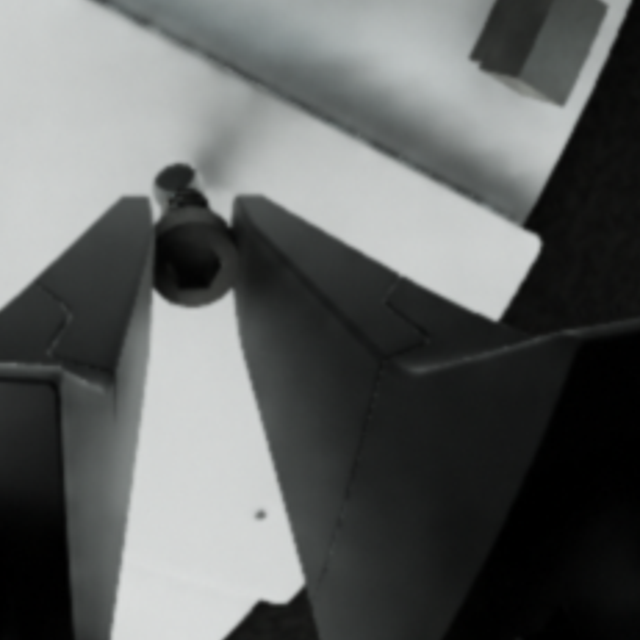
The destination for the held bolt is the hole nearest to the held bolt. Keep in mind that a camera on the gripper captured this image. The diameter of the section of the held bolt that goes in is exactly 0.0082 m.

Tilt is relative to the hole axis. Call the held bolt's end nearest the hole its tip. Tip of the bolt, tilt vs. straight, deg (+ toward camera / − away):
-2°

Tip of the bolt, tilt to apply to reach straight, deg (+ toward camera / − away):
2°

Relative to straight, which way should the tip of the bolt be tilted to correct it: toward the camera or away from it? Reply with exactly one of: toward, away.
toward

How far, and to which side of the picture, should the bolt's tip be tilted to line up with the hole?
2° to the left

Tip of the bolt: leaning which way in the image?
Right

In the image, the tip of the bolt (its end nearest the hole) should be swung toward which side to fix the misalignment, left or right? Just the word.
left

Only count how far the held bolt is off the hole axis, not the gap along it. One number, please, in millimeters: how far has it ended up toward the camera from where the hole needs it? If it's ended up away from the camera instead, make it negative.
-1.9 mm

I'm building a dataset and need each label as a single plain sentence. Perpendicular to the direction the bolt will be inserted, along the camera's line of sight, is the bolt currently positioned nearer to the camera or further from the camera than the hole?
It is positioned further from the camera.

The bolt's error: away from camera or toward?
Away from the camera.
